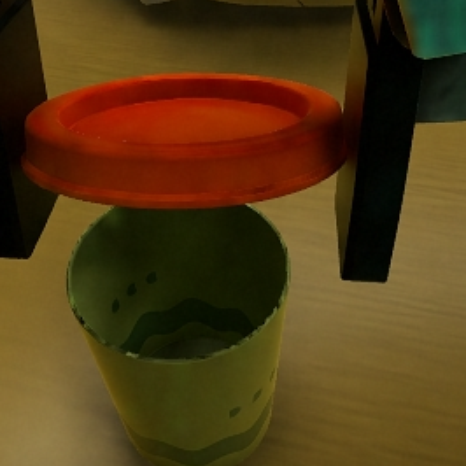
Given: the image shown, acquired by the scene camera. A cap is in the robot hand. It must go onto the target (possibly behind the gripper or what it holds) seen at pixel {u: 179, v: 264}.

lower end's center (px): [184, 151]
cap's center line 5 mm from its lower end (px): [183, 121]
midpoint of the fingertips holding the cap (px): [187, 245]
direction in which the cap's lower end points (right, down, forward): [0.04, 0.94, 0.34]
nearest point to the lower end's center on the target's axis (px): [174, 131]
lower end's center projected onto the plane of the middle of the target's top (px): [187, 284]
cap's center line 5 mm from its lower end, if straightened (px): [184, 127]
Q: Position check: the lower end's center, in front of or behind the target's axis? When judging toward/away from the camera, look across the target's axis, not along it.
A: in front
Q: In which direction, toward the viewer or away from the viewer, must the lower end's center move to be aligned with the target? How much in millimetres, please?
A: 5 mm away
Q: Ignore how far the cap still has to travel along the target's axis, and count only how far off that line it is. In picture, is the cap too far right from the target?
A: Yes
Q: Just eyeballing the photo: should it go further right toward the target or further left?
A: It should go further left.
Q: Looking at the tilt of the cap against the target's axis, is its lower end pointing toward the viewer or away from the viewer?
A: toward
